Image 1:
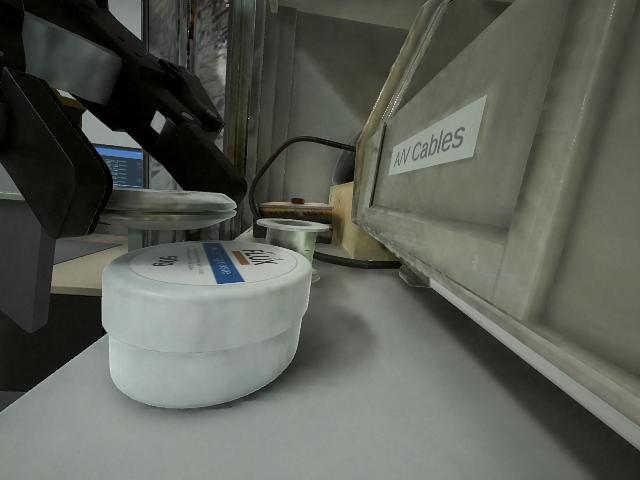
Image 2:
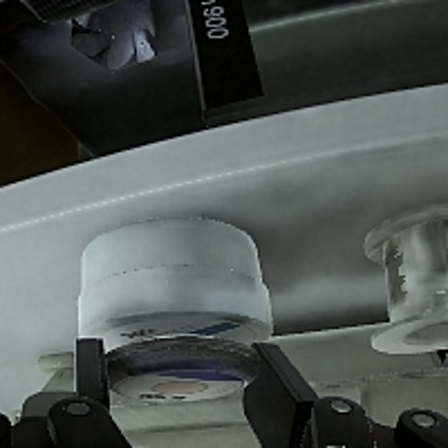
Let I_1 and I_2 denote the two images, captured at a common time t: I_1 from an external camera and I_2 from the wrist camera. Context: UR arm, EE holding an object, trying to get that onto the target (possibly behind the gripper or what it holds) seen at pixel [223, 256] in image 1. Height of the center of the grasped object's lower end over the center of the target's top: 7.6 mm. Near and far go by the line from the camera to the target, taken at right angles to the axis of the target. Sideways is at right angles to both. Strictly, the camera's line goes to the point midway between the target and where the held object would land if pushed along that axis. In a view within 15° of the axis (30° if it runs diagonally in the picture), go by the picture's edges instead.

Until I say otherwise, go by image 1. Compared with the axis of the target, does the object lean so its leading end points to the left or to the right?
right
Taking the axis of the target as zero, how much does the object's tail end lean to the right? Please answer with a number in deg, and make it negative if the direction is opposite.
-2
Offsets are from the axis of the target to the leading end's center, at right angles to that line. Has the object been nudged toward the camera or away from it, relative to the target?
Away from it
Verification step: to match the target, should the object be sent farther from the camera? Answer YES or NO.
NO
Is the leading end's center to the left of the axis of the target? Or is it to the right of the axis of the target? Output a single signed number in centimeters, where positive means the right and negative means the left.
-1.65
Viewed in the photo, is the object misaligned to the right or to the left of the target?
Left
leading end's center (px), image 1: [166, 224]
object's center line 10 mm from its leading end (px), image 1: [165, 192]
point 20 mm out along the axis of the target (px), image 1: [226, 191]
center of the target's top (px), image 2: [177, 342]
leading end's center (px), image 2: [177, 349]
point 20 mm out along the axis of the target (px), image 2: [181, 407]
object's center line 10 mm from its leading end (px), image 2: [179, 385]
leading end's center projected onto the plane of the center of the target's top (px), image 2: [176, 321]
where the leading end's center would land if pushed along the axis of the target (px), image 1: [166, 247]
